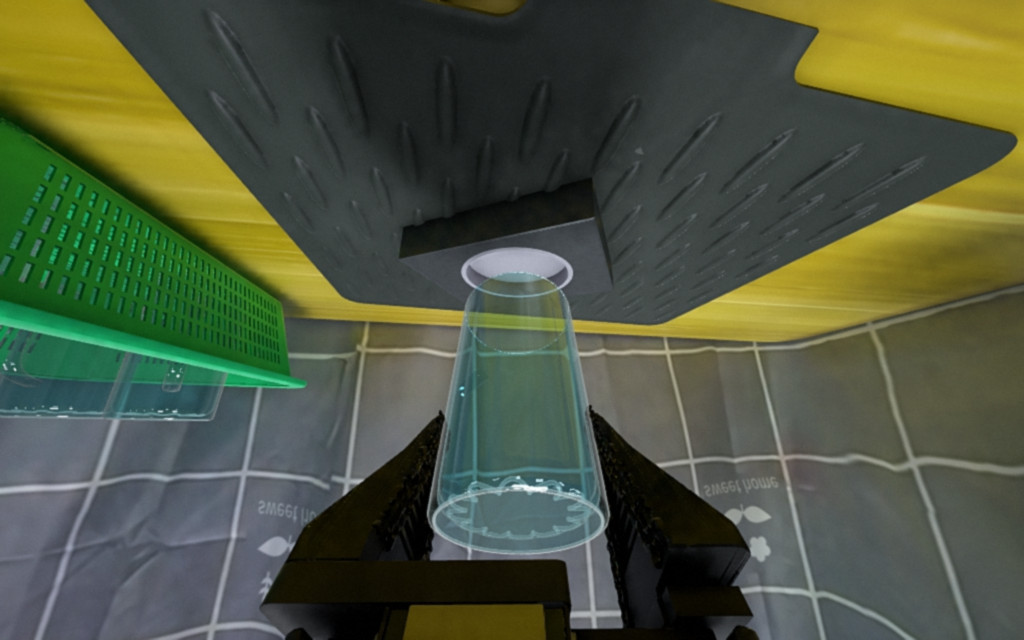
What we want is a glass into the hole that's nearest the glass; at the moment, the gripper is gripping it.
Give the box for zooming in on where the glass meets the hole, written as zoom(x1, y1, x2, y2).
zoom(320, 240, 710, 630)
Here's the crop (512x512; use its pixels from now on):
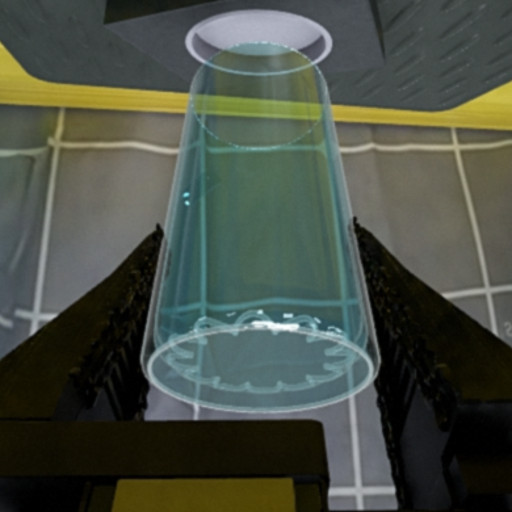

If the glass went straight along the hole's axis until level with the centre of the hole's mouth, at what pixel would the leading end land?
[259, 47]

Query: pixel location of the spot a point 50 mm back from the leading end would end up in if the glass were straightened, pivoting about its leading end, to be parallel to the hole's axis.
[257, 193]

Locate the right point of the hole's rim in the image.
[325, 48]

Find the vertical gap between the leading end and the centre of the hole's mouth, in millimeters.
32.7 mm

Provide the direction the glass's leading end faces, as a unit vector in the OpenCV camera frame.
[0.01, -0.63, 0.78]

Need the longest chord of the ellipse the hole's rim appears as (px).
134 px

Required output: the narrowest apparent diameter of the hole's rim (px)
59 px

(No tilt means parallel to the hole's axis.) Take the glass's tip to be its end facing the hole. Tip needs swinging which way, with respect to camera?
Toward the camera.

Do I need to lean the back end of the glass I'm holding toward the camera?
No.

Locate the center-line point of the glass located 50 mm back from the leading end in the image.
[259, 168]

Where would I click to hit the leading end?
[258, 101]

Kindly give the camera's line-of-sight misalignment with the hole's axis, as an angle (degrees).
64 deg
